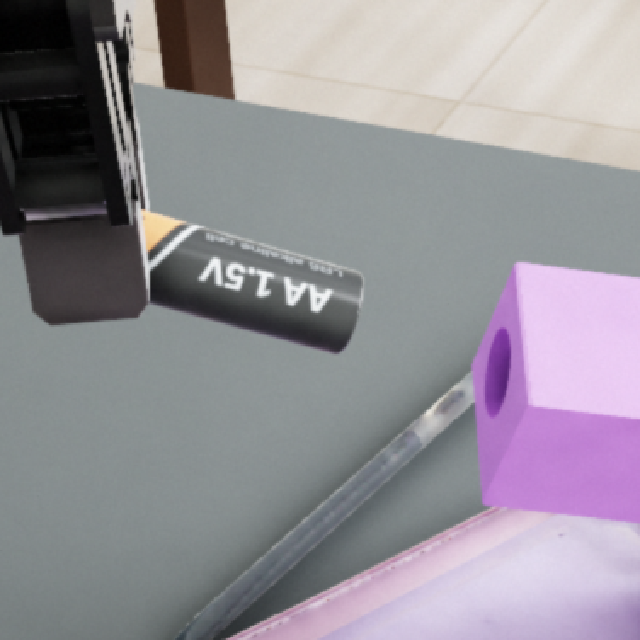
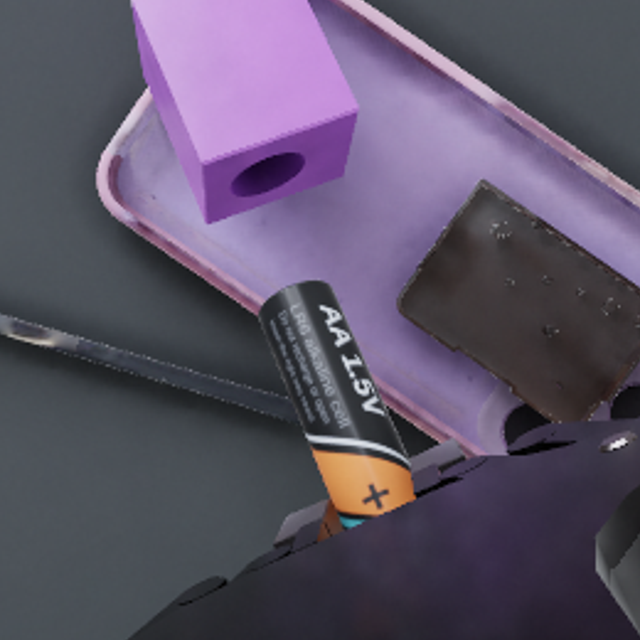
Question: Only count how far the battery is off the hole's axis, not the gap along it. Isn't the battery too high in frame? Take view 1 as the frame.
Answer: Yes

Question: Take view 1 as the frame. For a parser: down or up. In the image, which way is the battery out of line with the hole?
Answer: up

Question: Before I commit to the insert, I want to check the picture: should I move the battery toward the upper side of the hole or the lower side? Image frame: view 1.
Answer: Move it toward the lower side in the picture.

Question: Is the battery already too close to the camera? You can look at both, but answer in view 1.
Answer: No

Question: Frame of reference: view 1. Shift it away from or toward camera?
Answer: Toward

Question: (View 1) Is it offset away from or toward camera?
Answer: Away

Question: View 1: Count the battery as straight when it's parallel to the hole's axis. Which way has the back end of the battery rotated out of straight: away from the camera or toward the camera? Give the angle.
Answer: Toward the camera, 6°

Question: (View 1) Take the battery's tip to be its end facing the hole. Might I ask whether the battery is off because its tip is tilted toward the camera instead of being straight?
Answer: No

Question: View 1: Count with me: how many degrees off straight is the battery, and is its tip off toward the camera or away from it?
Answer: 6 degrees, away from the camera.

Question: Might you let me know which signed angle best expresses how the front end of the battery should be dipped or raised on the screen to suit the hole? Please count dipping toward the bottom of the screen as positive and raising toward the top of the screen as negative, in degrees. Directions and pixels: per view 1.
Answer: -8°

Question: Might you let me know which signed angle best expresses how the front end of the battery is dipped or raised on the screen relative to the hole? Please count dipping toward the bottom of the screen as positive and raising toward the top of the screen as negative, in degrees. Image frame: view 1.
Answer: +8°
